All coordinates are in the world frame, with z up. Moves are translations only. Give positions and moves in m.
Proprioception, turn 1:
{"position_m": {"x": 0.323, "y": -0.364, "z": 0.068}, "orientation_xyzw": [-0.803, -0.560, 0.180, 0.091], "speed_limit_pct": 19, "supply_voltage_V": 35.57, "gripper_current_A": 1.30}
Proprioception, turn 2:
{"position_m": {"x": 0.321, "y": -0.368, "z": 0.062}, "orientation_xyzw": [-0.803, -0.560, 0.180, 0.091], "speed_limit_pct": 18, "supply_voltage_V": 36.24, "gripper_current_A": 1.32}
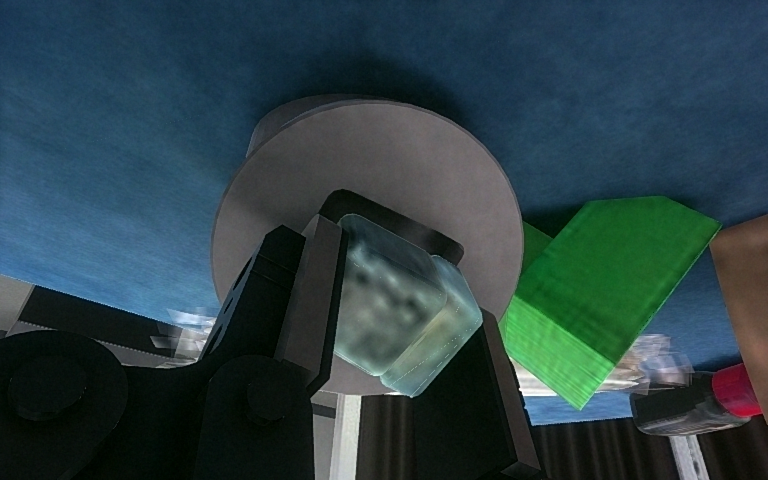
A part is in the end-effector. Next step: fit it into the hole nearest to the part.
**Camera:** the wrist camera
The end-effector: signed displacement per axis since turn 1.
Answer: {"x": -0.002, "y": -0.004, "z": -0.006}
